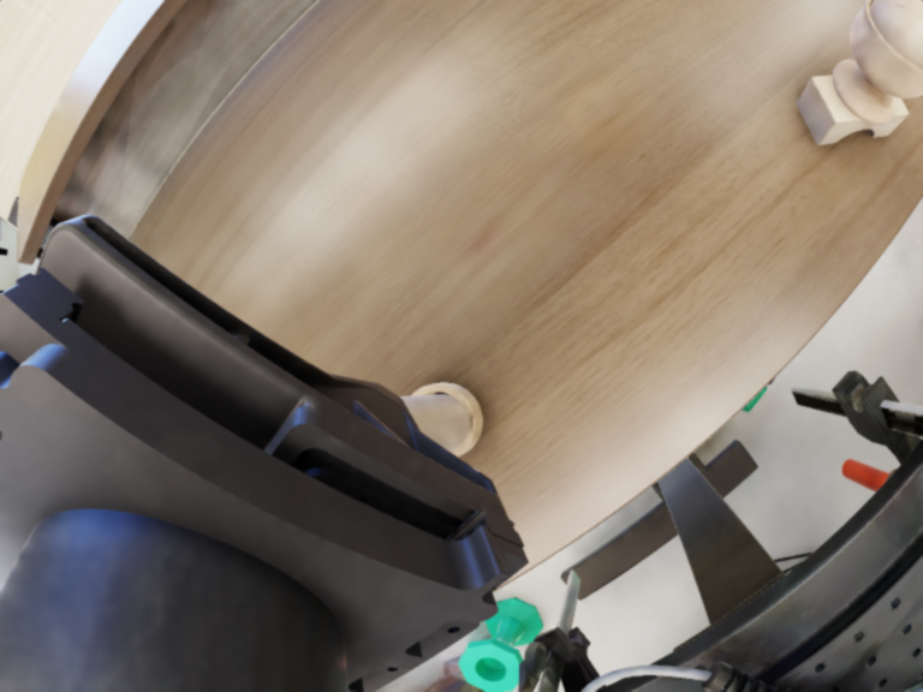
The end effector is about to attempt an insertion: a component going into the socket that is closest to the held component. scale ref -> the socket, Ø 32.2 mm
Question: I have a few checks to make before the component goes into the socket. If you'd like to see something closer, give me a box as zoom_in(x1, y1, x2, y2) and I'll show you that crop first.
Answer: zoom_in(370, 340, 520, 490)
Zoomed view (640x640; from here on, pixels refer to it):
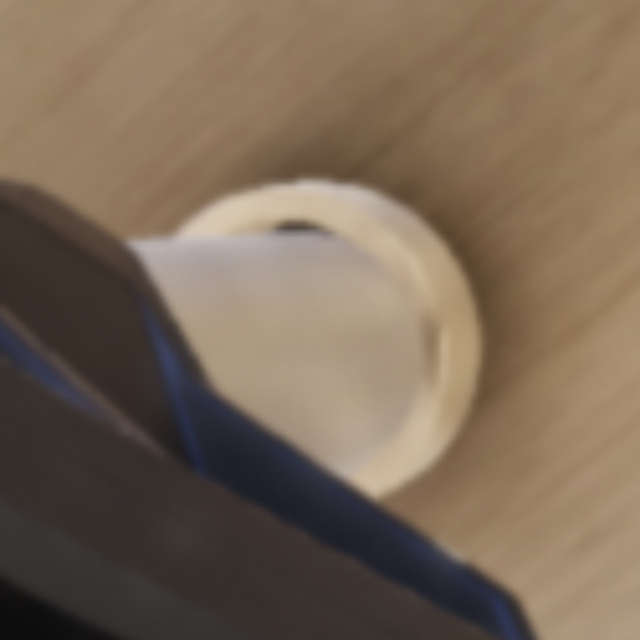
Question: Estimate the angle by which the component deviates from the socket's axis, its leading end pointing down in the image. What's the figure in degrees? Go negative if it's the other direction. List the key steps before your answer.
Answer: Leading end at (309, 354)
20 mm back along its center line: (241, 369)
If it were straight, that would be at (240, 374)
The difference has a component of 4.1 px up in the image
At about 9.14 px/mm, that's 4.1 / 9.14 = 0.4 mm
Its rear end leans asin(0.4 / 20) = 1° that way, so its leading end points down in the image
=> 1
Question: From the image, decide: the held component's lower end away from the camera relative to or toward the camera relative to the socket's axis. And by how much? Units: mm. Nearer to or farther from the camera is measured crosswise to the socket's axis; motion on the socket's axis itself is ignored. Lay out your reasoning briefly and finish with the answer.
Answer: Leading end at (309, 354), socket at (283, 355)
Gap along the axis ≈ 0.5 mm
Pushed straight in, it lands at (310, 353)
Its miss has a component of 26.7 px toward the camera
Scale that way ≈ 7.68 px/mm
Offset = 26.7 / 7.68 = 3.5 mm
=> 3.5 mm toward
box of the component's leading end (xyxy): [197, 231, 426, 475]
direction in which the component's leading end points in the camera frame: [0.33, 0.08, 0.94]
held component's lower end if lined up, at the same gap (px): (281, 356)
